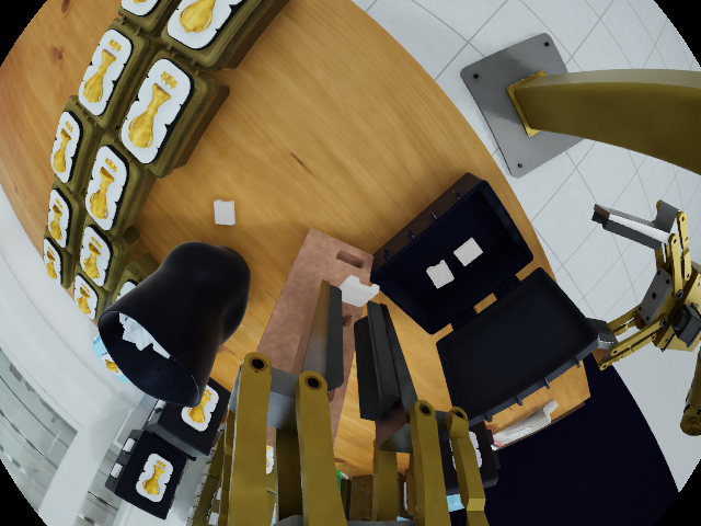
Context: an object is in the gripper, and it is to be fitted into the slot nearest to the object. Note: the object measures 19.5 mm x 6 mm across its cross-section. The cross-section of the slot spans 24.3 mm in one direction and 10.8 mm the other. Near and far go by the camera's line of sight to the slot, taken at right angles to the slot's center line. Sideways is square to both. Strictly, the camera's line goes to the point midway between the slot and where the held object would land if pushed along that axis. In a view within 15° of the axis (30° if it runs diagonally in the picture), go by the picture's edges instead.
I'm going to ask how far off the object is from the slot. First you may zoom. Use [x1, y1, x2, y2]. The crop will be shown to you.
[290, 250, 400, 360]
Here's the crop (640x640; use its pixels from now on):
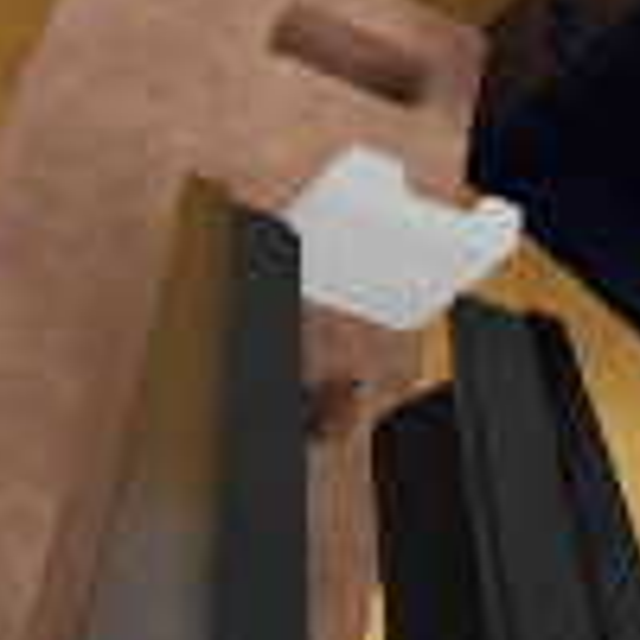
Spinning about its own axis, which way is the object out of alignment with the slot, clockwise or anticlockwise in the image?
It's out anticlockwise.
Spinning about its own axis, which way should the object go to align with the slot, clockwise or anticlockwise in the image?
It should go clockwise.
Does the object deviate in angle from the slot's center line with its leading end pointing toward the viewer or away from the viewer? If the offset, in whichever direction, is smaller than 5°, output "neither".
Away
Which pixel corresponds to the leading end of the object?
(339, 282)
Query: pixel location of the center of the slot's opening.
(261, 378)
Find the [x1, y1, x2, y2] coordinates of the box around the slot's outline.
[157, 312, 361, 447]
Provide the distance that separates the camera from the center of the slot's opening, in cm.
18.8 cm
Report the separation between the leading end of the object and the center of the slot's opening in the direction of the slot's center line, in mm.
23.3 mm
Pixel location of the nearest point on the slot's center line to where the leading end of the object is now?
(337, 282)
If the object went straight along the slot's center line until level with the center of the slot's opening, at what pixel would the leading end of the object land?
(263, 377)
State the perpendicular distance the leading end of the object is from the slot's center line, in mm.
0.3 mm
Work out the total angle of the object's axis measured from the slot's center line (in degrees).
9°
